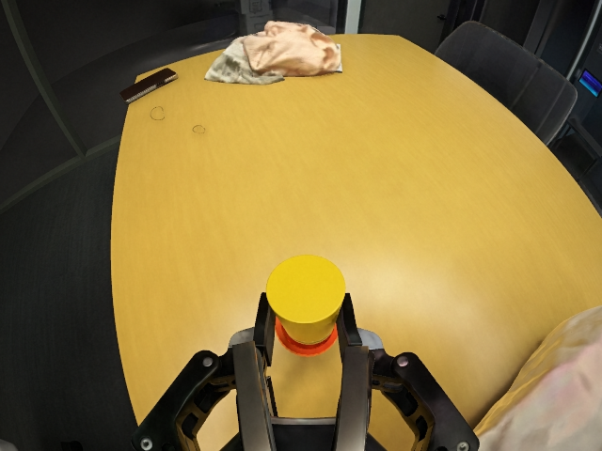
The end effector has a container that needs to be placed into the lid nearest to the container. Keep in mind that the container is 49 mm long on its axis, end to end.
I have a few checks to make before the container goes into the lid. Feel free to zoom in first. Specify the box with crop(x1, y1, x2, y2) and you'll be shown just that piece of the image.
crop(250, 290, 350, 390)
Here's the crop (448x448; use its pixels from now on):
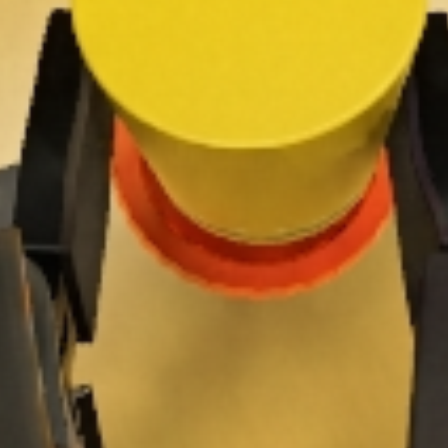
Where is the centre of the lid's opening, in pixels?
(258, 147)
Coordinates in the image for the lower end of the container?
(266, 138)
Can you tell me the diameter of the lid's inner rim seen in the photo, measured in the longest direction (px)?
237 px
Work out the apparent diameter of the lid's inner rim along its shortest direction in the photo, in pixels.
223 px
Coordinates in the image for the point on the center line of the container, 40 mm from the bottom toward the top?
(252, 17)
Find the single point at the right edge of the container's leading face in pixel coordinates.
(381, 132)
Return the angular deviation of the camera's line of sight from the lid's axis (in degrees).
11 deg
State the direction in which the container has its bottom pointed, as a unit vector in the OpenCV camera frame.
[0.07, 0.68, 0.73]
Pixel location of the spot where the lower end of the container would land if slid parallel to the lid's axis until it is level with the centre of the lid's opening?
(262, 156)
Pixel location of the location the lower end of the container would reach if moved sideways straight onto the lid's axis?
(262, 128)
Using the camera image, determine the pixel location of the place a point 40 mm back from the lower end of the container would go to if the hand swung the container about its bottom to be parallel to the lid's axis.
(281, 74)
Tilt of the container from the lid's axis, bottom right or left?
Right
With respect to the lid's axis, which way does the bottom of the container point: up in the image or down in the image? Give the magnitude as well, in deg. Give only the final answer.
Down, 11 deg
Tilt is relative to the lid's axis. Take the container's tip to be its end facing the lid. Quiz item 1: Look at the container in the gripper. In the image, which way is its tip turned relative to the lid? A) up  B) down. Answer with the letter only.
B
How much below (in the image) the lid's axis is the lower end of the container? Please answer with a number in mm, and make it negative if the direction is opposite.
2
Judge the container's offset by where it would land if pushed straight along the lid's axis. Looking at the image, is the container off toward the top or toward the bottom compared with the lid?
It's off toward the bottom of the image.
